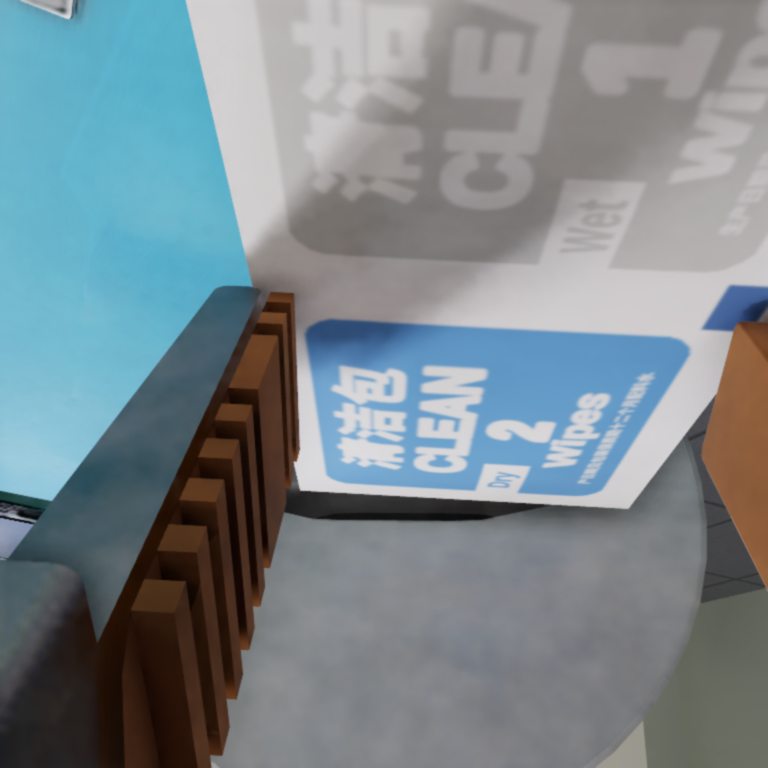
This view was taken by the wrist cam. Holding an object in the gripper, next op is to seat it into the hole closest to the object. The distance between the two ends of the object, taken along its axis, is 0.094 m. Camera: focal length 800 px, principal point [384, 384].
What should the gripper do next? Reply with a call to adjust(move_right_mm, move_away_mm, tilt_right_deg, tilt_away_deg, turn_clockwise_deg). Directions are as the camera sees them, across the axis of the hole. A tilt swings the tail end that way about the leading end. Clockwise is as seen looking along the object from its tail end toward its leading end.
adjust(-9.2, 4.9, -8, 1, 0)

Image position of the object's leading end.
[463, 498]

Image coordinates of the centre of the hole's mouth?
[395, 498]

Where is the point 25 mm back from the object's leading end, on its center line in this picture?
[484, 415]

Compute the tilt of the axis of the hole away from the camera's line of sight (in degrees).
22

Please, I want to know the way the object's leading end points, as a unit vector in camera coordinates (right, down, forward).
[0.00, 0.49, 0.87]

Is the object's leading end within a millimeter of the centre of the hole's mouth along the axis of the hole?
no

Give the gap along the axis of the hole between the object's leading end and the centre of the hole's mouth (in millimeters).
6.0

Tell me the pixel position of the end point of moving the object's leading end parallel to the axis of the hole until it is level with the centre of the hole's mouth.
[465, 513]
